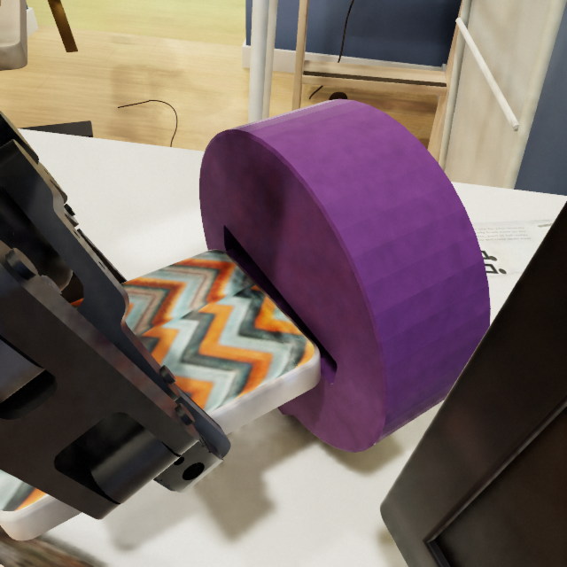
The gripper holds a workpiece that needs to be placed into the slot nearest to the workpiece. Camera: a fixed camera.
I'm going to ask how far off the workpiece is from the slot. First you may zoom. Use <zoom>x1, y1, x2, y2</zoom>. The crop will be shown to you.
<zoom>110, 180, 380, 450</zoom>
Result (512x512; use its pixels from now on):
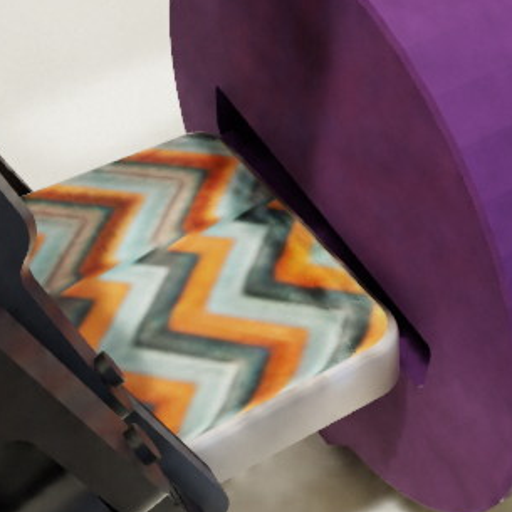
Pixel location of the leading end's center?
(301, 237)
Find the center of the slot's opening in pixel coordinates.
(310, 225)
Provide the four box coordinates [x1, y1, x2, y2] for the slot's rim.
[215, 82, 432, 393]
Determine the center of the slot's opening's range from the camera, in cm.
20.1 cm
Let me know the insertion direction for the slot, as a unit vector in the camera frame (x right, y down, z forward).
[0.84, -0.37, 0.39]
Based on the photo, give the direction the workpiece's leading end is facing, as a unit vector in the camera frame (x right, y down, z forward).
[0.85, -0.37, 0.38]
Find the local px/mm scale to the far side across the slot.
1.7
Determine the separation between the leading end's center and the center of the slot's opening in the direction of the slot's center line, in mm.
2.5 mm
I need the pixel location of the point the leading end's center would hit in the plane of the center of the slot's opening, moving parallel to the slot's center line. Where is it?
(311, 232)
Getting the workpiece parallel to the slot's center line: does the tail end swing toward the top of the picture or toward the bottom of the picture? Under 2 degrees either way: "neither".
neither
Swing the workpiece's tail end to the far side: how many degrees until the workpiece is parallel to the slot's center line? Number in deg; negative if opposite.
-1
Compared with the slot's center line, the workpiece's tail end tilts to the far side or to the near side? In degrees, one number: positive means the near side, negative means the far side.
-1
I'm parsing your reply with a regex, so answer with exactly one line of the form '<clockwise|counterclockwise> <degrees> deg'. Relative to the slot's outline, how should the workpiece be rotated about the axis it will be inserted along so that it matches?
clockwise 11 deg
